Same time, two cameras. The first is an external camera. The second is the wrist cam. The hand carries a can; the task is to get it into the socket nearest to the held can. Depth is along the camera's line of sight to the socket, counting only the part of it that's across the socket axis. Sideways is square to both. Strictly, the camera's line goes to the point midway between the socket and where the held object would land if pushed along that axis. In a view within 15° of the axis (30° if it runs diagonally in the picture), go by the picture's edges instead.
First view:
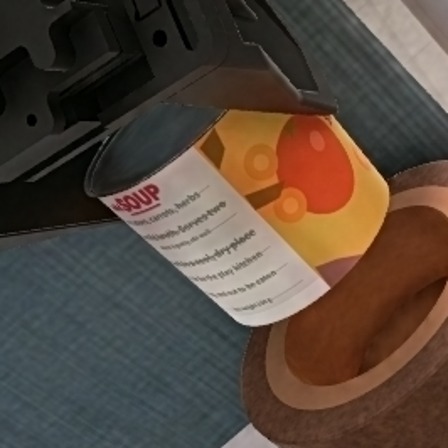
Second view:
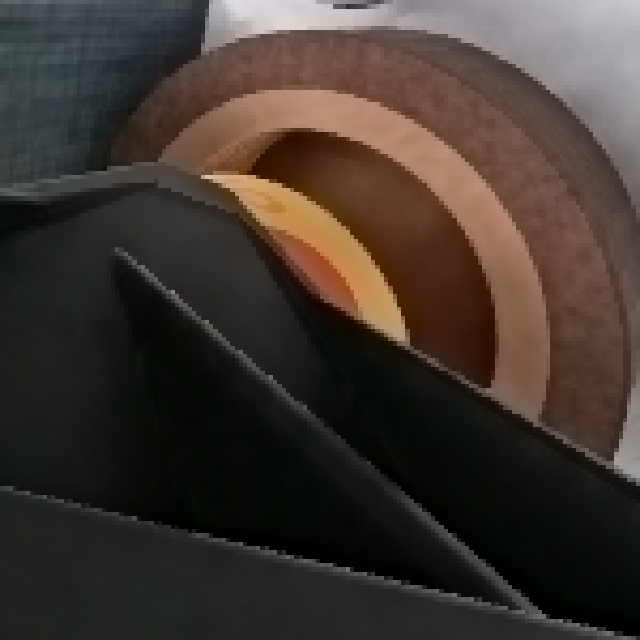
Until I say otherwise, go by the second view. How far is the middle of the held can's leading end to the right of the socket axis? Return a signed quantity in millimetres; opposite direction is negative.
-2.5
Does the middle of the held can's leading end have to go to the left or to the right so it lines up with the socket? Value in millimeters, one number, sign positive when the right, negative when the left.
2.5
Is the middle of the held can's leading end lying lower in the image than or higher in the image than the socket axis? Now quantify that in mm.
1.9 mm lower
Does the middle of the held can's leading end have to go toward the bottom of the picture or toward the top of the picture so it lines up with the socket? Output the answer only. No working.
up
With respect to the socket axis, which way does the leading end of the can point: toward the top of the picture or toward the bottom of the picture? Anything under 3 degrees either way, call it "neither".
down
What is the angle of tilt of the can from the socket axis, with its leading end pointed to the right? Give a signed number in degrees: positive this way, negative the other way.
2
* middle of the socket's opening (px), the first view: [366, 292]
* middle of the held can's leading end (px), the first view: [307, 246]
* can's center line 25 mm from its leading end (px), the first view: [250, 186]
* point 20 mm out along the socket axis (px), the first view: [322, 252]
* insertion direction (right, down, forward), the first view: [0.60, 0.59, 0.53]
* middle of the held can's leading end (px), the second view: [236, 350]
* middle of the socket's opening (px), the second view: [306, 304]
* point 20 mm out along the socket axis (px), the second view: [260, 335]
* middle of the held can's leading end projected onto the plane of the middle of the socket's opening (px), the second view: [293, 311]
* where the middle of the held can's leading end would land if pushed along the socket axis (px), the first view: [359, 293]
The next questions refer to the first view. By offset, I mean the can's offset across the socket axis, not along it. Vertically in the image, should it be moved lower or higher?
Higher
